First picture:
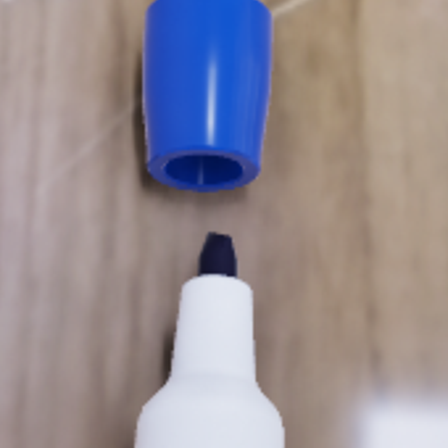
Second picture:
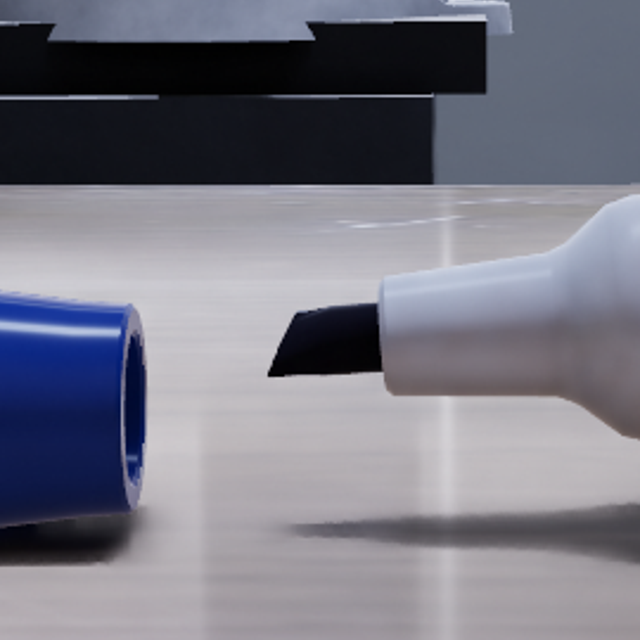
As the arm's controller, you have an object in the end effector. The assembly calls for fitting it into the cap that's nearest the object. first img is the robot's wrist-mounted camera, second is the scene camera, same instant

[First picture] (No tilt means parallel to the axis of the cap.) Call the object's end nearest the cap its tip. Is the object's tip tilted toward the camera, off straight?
No.

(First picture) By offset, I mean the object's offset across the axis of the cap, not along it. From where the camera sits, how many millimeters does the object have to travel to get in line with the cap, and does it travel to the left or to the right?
1.8 mm, to the left

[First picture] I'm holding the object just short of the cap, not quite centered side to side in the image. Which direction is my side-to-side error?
Rightward.

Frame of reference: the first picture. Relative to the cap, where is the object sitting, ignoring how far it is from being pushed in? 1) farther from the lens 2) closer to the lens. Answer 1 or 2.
2

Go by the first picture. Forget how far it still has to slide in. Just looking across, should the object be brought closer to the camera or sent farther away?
farther away
